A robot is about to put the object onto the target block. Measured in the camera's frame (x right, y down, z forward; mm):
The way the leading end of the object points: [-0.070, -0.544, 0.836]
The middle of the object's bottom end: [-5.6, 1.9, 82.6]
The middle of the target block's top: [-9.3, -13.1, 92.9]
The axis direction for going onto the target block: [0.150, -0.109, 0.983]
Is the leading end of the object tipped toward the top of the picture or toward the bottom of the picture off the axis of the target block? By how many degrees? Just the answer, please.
up, 26.7°
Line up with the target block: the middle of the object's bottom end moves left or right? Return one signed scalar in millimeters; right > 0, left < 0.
-5.4
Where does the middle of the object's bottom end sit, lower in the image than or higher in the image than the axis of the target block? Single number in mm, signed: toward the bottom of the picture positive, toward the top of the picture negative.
13.7
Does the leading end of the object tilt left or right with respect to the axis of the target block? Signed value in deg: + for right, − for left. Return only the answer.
-11.7
